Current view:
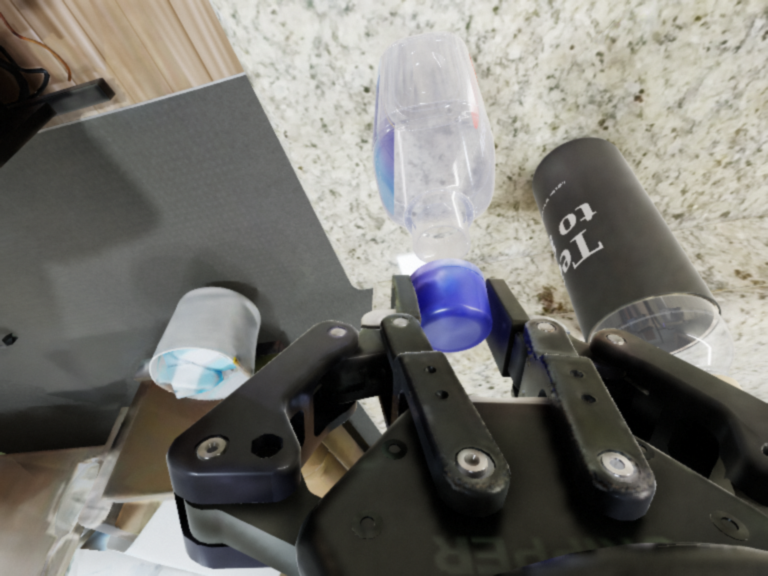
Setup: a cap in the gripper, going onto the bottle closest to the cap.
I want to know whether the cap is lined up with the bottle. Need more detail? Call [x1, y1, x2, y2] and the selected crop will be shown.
[330, 150, 550, 370]
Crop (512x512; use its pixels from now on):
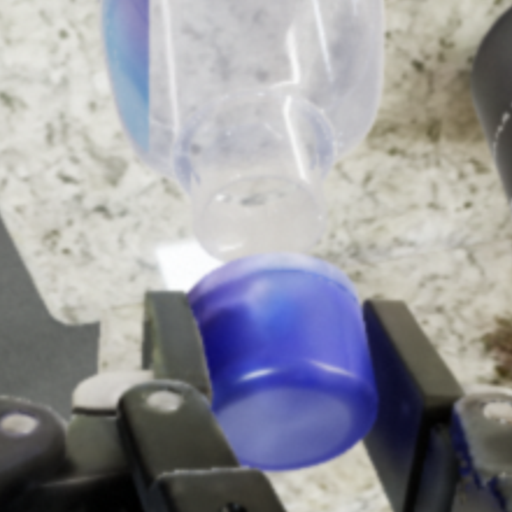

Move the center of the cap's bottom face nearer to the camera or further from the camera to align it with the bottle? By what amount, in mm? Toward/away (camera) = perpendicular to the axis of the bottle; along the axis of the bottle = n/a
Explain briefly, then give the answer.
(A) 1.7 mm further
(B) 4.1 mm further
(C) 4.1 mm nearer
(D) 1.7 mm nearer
Leading end at (268, 314), bottle at (259, 222)
Gap along the axis ≈ 24.7 mm
Pushed straight on, it lands at (258, 215)
Its miss has a component of 6.5 px nearer to the camera
Scale that way ≈ 3.91 px/mm
Offset = 6.5 / 3.91 = 1.7 mm
=> A

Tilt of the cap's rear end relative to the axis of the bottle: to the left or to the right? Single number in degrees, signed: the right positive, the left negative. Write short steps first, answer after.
Leading end at (268, 314)
20 mm back along its center line: (281, 410)
If it were straight, that would be at (277, 409)
The difference has a component of 3.2 px to the right
At about 6.43 px/mm, that's 3.2 / 6.43 = 0.5 mm
Its rear end leans asin(0.5 / 20) = 1° that way, so its leading end points to the left
=> 1

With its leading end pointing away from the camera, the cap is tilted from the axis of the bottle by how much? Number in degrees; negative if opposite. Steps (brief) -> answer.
If it were straight, the cap would be seen about 49° from end-on
It's seen about 49° from end-on
Its rear end leans 49 - 49 = 0°
=> 0
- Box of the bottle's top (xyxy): [193, 170, 327, 268]
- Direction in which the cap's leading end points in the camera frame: [-0.01, -0.76, 0.65]
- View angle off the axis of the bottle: 43°
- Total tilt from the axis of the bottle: 2°
